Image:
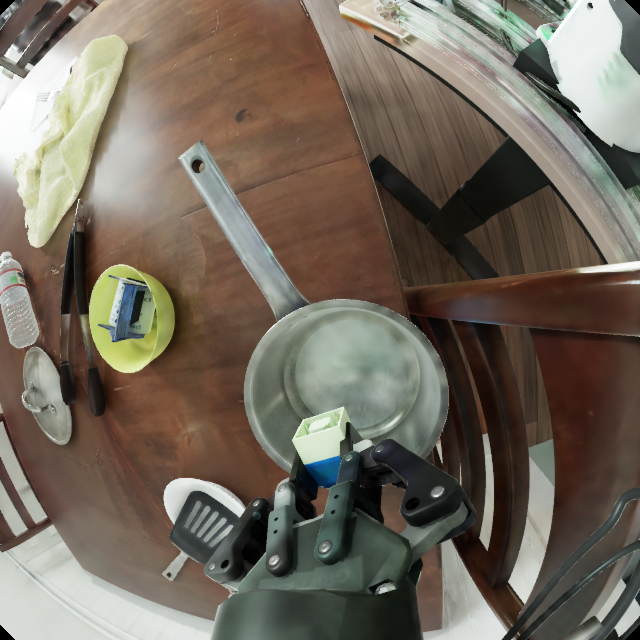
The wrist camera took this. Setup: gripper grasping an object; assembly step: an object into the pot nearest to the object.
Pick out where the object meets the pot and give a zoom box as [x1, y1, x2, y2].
[170, 280, 520, 630]
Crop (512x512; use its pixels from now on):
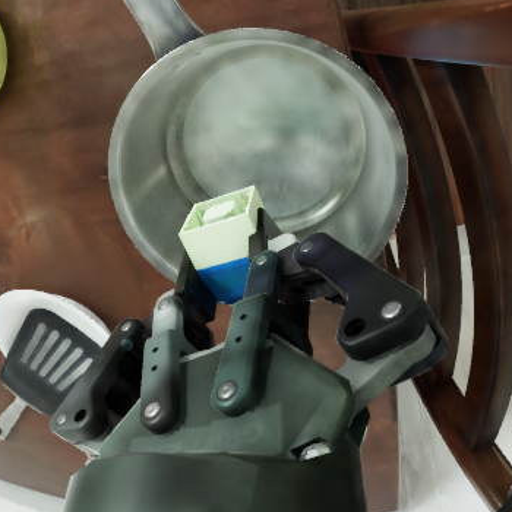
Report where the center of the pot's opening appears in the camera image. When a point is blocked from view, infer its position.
[253, 185]
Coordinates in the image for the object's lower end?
[239, 228]
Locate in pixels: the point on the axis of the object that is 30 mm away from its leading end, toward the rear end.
[230, 259]
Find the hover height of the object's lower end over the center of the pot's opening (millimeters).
9.7 mm
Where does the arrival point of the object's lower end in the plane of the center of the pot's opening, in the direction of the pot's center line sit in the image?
[241, 219]
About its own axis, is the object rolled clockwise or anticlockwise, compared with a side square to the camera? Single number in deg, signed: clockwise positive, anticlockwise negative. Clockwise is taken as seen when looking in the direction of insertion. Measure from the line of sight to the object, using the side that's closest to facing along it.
-35.2
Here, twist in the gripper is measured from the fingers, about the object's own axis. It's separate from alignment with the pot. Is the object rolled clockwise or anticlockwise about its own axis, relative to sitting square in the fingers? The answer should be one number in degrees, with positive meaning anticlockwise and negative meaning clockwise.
-10.7
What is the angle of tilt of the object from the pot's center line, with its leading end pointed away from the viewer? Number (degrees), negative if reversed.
0.0
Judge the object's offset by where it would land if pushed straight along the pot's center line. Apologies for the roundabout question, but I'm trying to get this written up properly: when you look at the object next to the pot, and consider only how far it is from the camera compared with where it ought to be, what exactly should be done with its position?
Move it closer to the camera
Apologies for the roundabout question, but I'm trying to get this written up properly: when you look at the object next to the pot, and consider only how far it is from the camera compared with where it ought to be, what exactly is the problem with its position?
It's too far from the camera
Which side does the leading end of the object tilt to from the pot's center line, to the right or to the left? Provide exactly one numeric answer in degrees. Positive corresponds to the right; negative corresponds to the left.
-0.8
